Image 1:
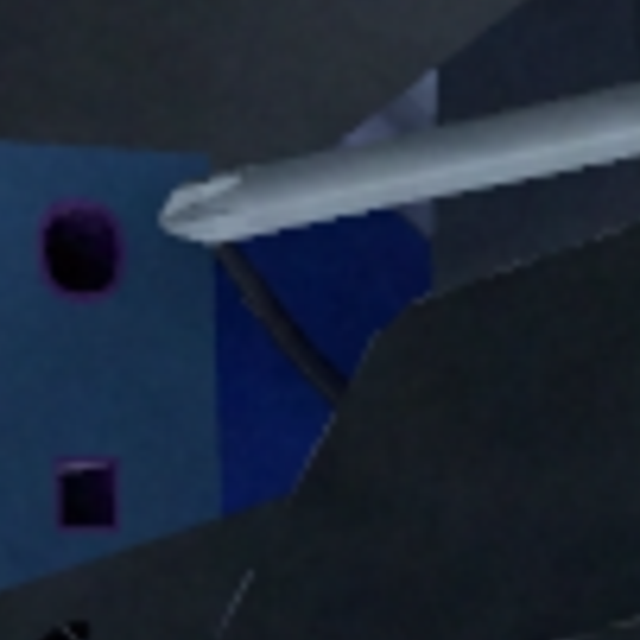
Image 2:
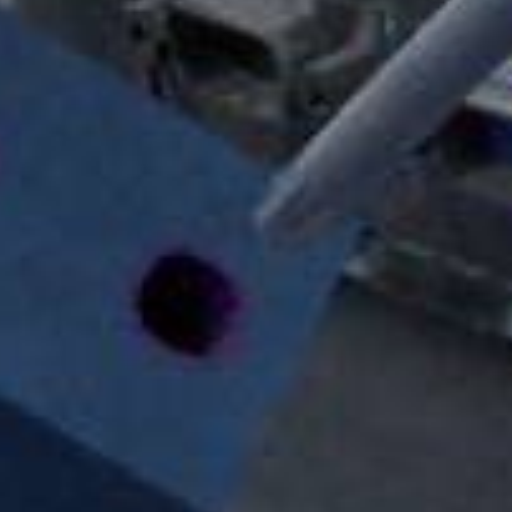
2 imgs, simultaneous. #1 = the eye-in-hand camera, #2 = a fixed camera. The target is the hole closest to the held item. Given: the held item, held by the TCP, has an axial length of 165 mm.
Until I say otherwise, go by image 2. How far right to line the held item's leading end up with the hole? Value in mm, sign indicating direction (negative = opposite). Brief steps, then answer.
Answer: Leading end at (269, 238), hole at (188, 304)
Gap along the axis ≈ 10.7 mm
Pushed straight in, it lands at (198, 298)
Its miss has a component of 10.8 px right
Scale that way ≈ 16.75 px/mm
Offset = 10.8 / 16.75 = 0.6 mm
Answer: -0.6
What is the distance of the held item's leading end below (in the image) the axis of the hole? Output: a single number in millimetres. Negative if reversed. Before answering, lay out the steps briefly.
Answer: Leading end at (269, 238), hole at (188, 304)
Gap along the axis ≈ 10.7 mm
Pushed straight in, it lands at (198, 298)
Its miss has a component of 6.7 px toward the top of the picture
Scale that way ≈ 16.72 px/mm
Offset = 6.7 / 16.72 = 0.4 mm
Answer: -0.4
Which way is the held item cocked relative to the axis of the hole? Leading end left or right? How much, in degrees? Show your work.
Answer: Leading end at (269, 238)
20 mm back along its center line: (402, 105)
If it were straight, that would be at (413, 118)
The difference has a component of 9.9 px left
At about 17.93 px/mm, that's 9.9 / 17.93 = 0.6 mm
Its tail end leans asin(0.6 / 20) = 2° that way, so its leading end points right
Answer: right, 2°
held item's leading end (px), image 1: (167, 218)
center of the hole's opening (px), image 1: (81, 250)
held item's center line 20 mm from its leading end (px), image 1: (351, 179)
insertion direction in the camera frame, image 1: [-0.75, 0.25, 0.62]
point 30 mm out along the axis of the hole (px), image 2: (396, 128)
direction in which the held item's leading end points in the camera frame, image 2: [-0.29, 0.32, 0.90]
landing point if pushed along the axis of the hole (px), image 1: (73, 244)
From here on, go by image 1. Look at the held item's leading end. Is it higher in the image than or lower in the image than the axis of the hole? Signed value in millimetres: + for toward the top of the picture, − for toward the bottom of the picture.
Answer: 0.6
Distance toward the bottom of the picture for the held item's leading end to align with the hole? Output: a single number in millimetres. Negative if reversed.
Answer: 0.6
